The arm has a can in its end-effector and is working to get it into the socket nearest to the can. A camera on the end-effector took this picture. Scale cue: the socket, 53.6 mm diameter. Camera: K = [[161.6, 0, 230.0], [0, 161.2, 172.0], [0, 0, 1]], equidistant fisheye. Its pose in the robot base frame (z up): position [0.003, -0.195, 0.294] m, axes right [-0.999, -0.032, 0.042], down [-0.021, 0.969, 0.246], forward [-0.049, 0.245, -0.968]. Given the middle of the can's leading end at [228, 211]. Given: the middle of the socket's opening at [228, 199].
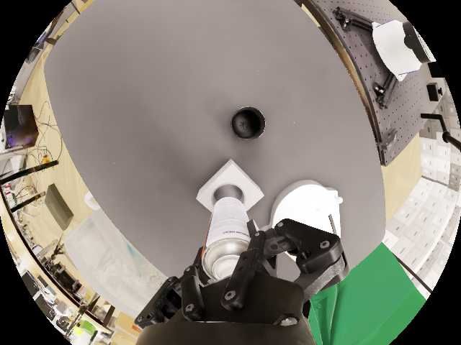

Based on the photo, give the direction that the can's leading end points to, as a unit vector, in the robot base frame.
[-0.02, 0.16, -0.99]

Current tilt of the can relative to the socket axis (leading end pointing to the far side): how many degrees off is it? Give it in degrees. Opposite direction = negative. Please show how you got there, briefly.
If it were straight, the can would be seen about 28° from end-on
It's seen about 19° from end-on
Its tail end leans 28 - 19 = 9° to the near side, so its leading end points to the far side
Final answer: 9

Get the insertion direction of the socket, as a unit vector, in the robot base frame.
[0.00, 0.00, -1.00]

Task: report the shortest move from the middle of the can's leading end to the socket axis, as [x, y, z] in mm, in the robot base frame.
[0.7, -17.7, 0.0]

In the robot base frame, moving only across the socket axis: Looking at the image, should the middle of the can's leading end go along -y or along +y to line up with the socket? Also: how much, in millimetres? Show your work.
Move right ≈ 0.9 mm, along [-1.00, -0.09, 0.00]
Move to the far side ≈ -17.6 mm, along [-0.09, 1.00, 0.00]
y: 0.9 × -0.09 + -17.6 × 1.0 = -17.7 mm
Final answer: 17.7 mm -y

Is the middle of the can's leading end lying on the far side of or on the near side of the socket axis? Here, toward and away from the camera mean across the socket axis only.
Far side

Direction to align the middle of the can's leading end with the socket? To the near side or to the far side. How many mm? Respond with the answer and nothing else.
17.6 mm to the near side

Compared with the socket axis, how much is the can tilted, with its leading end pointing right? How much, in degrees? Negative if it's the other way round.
0
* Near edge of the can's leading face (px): [227, 196]
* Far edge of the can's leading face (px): [229, 225]
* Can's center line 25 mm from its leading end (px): [229, 217]
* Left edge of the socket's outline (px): [212, 200]
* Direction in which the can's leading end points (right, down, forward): [-0.02, -0.09, 1.00]

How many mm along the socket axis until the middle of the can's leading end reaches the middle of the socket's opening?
Can't tell exactly from this far: about 2 to 31 mm. A closer look would settle it.
